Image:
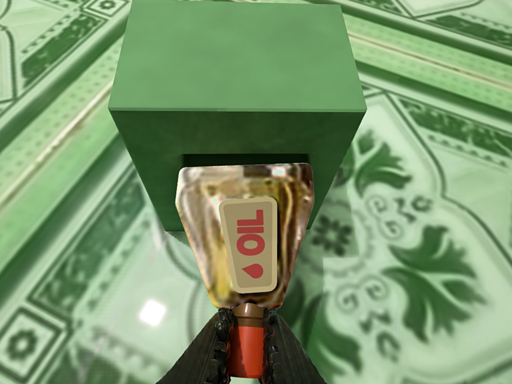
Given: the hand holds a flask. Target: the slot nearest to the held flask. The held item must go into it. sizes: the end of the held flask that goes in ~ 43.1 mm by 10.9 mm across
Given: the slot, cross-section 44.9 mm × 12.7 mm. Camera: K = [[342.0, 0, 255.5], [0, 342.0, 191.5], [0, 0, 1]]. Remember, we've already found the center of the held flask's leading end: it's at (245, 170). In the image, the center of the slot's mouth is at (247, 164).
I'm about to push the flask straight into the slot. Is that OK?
Not yet. Tilt the flask's rear end 5 deg towards the camera, pivoting on its leading end. Twist it 3 deg clockwise, as seen from its rear end. Shift the flask 0.0006 m away from the camera. Then push it straight in.
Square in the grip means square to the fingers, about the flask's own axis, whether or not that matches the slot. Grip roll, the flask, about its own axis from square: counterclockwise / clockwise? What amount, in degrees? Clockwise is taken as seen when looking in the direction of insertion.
Counterclockwise, 2 deg
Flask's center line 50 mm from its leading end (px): (250, 334)
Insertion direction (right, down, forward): [-0.04, -0.87, 0.49]
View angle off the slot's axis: 56 deg
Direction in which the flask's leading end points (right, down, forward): [-0.04, -0.91, 0.40]
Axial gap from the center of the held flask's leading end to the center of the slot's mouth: 0.0027 m
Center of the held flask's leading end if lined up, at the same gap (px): (247, 171)
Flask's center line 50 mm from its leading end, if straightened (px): (250, 333)
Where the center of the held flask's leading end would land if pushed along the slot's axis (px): (245, 163)
